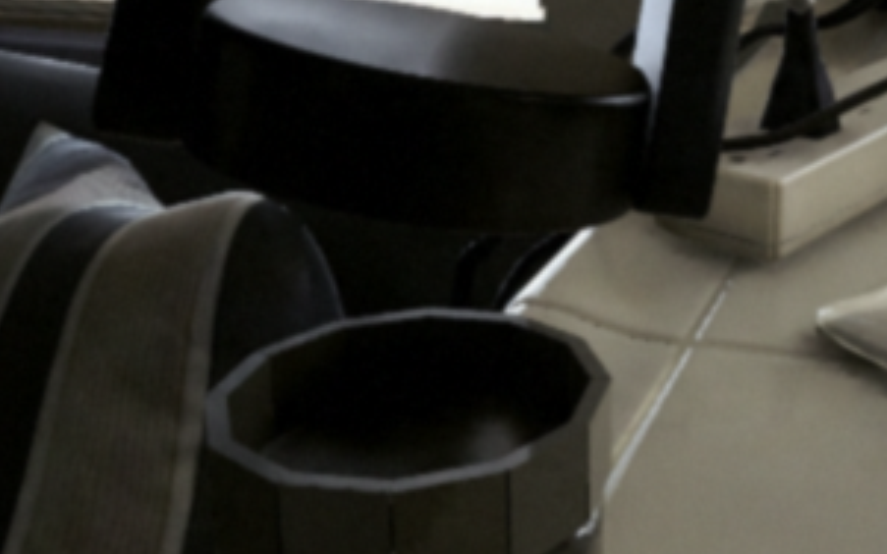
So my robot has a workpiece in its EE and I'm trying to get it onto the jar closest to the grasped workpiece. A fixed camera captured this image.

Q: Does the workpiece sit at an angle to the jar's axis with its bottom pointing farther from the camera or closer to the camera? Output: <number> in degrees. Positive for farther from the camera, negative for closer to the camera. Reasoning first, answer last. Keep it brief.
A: If it were straight, the workpiece would be seen about 72° from end-on
It's seen about 76° from end-on
Its upper end leans 76 - 72 = 4° farther from the camera, so its bottom points closer to the camera
=> -4
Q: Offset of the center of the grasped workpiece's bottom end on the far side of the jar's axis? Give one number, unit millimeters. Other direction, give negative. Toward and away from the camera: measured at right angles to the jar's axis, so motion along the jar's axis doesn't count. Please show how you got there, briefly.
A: Bottom at (416, 162), jar at (412, 385)
Gap along the axis ≈ 21.3 mm
Pushed straight on, it lands at (423, 354)
Its miss has a component of 29.3 px farther from the camera
Scale that way ≈ 4.35 px/mm
Offset = 29.3 / 4.35 = 6.7 mm
=> 6.7
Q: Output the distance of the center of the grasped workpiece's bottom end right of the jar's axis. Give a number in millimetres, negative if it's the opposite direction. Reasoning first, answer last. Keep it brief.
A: Bottom at (416, 162), jar at (412, 385)
Gap along the axis ≈ 21.3 mm
Pushed straight on, it lands at (423, 354)
Its miss has a component of 12.5 px right
Scale that way ≈ 10.04 px/mm
Offset = 12.5 / 10.04 = 1.2 mm
=> 1.2
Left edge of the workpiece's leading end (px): (177, 128)
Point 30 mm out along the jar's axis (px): (400, 98)
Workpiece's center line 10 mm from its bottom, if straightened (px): (412, 67)
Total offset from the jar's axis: 6.8 mm
